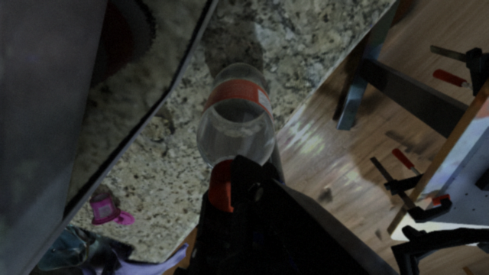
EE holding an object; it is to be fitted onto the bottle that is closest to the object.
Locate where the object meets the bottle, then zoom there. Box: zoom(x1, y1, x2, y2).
zoom(180, 120, 280, 220)
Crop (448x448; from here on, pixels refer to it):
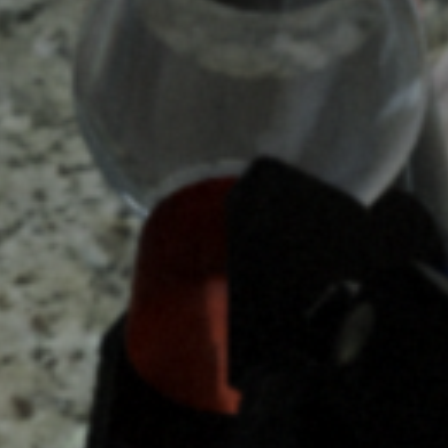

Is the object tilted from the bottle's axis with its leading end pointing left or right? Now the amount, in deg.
2° left

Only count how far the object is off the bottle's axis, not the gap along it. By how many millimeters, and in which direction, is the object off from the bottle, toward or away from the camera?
2.1 mm toward the camera

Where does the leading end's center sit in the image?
(236, 251)

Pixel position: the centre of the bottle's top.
(234, 251)

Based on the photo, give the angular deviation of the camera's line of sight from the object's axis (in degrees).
43

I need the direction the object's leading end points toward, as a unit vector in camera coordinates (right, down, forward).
[-0.01, -0.55, 0.84]

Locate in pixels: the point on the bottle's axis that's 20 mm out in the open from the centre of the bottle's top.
(224, 348)

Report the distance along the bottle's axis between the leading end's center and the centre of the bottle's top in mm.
2.2 mm

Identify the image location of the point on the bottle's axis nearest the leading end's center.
(233, 261)

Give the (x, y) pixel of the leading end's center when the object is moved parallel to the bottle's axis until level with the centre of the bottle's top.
(237, 241)
